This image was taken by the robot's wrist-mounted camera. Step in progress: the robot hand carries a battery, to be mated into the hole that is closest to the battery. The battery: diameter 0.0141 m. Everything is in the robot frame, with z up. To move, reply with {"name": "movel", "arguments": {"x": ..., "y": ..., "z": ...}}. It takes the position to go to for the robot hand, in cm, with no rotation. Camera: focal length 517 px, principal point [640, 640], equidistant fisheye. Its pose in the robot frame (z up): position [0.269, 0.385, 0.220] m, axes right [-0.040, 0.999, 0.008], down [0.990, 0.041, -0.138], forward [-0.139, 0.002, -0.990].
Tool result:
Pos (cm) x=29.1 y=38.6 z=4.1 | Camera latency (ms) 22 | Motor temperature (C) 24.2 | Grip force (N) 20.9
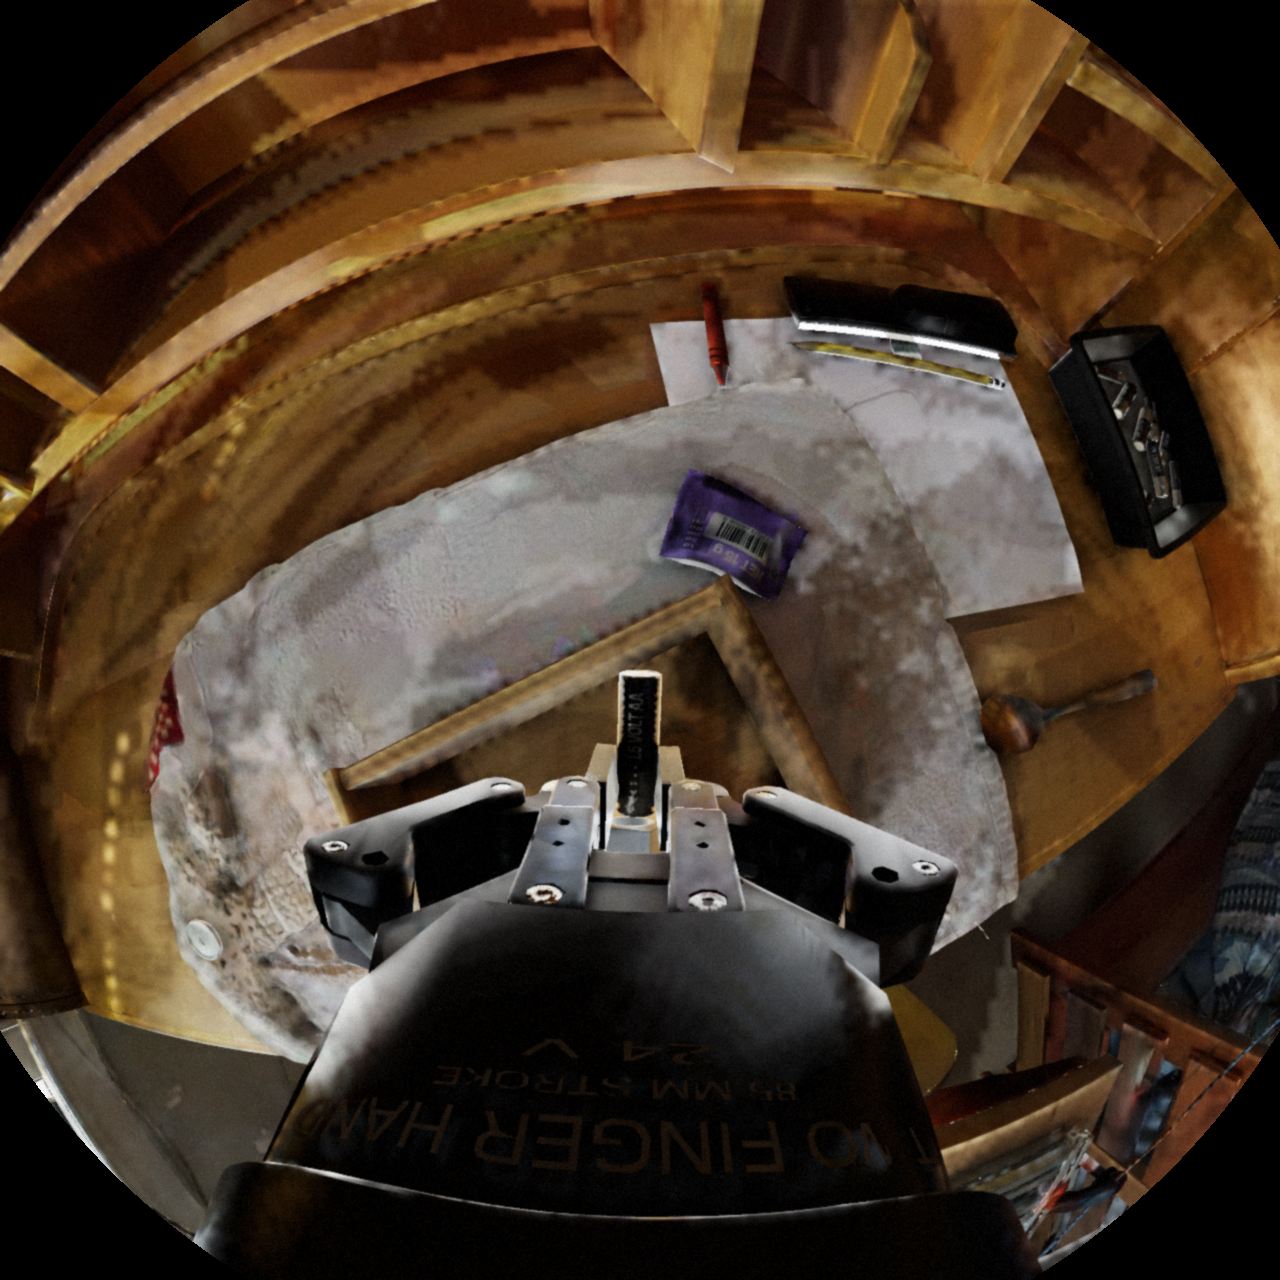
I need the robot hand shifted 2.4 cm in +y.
{"name": "movel", "arguments": {"x": 29.1, "y": 41.0, "z": 4.1}}
